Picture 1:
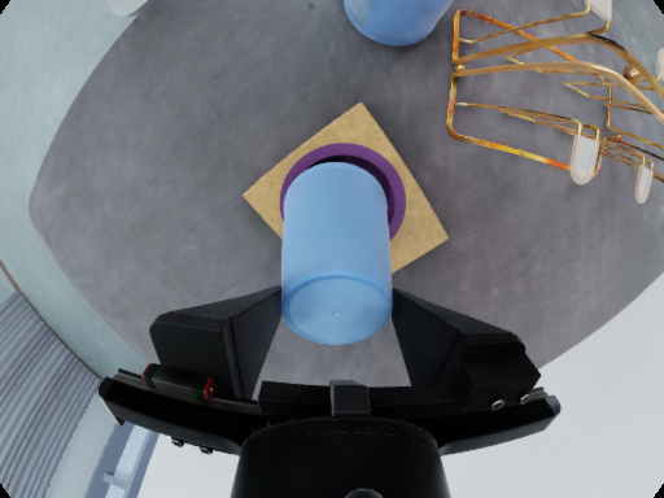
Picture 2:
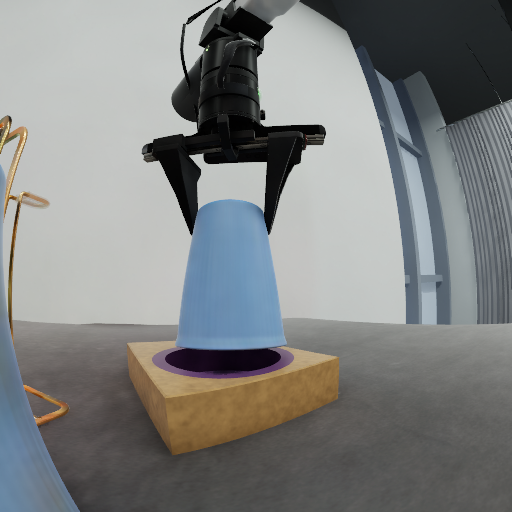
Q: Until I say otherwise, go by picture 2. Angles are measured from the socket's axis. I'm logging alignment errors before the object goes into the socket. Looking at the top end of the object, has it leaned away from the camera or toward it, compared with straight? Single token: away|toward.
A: away
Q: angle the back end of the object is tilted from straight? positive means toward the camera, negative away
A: -8°
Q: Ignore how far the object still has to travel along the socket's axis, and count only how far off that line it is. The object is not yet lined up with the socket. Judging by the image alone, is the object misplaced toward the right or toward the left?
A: Toward the right
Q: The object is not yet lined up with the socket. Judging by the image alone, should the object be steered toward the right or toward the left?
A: Toward the left
